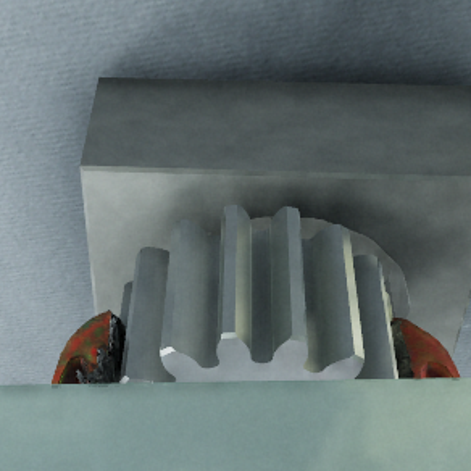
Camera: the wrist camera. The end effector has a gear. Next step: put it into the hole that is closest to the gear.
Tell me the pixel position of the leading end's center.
(255, 299)
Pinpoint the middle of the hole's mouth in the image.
(280, 310)
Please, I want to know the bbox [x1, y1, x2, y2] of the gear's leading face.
[124, 201, 386, 381]
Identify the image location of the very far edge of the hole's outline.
(281, 389)
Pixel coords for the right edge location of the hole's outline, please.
(410, 308)
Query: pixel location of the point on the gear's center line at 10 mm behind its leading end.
(255, 347)
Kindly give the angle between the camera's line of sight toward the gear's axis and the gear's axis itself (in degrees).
47°
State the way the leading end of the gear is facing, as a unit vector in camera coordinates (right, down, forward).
[0.05, -0.66, 0.75]
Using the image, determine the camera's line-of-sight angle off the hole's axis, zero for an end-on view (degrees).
48°
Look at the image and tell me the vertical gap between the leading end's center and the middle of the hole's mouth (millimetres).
8.3 mm
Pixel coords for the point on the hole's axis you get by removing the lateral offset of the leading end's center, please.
(282, 347)
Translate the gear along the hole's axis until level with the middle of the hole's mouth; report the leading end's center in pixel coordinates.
(254, 262)
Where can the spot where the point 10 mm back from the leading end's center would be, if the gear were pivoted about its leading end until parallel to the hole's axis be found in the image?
(255, 347)
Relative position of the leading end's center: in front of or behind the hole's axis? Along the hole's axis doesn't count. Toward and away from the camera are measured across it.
in front
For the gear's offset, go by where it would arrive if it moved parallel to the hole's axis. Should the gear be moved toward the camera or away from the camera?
away from the camera
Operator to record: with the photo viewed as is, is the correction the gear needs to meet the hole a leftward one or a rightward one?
Rightward
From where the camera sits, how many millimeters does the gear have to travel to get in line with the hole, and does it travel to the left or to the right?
4.3 mm, to the right
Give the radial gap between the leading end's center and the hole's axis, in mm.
12.8 mm
